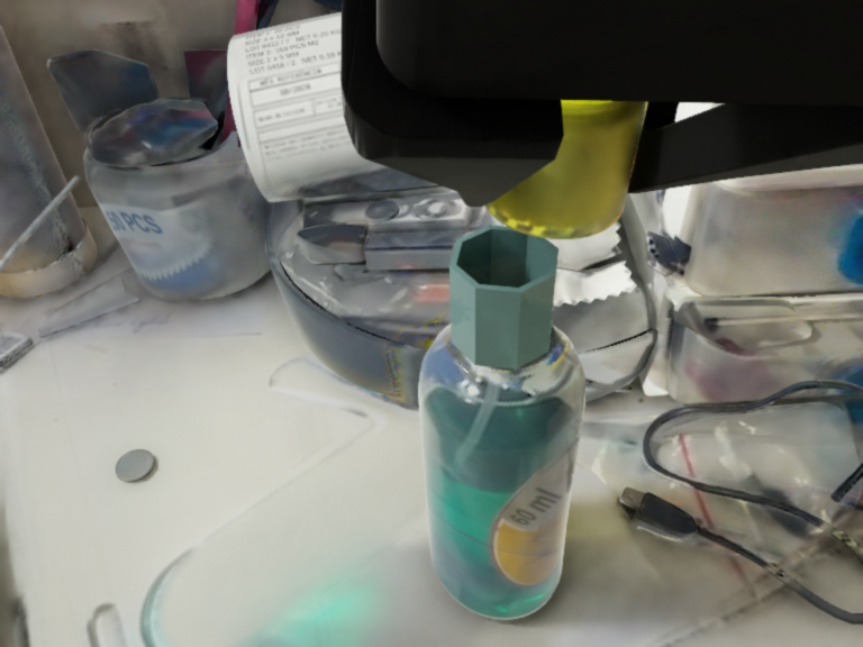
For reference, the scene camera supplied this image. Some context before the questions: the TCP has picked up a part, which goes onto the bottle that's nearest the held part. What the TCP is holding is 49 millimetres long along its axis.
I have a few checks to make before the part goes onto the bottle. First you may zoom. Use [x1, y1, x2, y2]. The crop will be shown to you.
[400, 50, 720, 370]
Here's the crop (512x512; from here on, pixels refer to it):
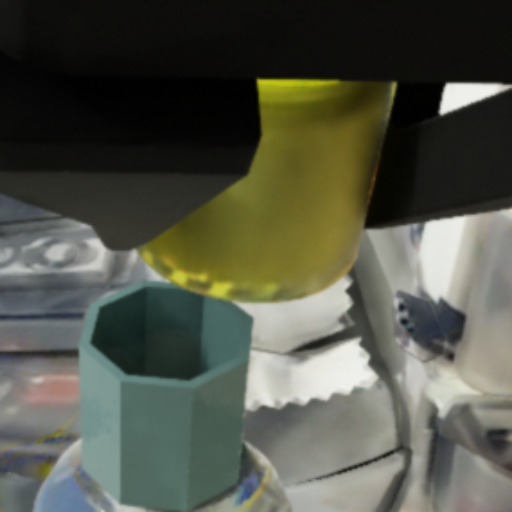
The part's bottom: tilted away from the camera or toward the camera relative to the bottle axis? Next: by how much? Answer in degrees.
toward, 2°
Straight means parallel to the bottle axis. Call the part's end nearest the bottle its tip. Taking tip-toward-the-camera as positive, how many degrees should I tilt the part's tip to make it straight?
-2 degrees
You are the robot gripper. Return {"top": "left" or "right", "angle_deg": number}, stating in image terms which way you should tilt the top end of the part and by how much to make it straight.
{"top": "left", "angle_deg": 4}
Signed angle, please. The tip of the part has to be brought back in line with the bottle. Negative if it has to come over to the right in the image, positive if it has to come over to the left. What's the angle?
-4°
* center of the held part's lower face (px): x=239, y=240
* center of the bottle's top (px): x=167, y=331
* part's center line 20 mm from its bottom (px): x=264, y=87
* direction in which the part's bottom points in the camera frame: [-0.03, 0.75, 0.66]
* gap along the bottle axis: 13.9 mm
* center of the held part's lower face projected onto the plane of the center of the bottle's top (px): x=232, y=329
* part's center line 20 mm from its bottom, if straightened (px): x=251, y=89
